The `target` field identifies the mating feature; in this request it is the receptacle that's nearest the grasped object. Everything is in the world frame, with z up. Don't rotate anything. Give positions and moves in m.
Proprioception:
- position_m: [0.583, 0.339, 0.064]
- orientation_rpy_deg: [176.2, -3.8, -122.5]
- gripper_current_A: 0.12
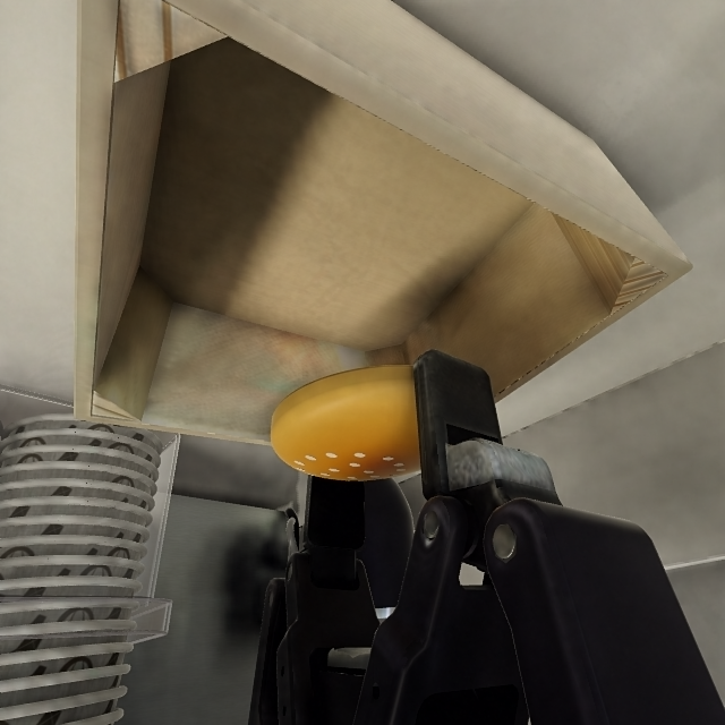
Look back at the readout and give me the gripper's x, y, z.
[0.583, 0.339, 0.064]
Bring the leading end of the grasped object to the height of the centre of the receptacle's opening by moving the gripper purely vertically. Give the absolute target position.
[0.583, 0.339, 0.058]
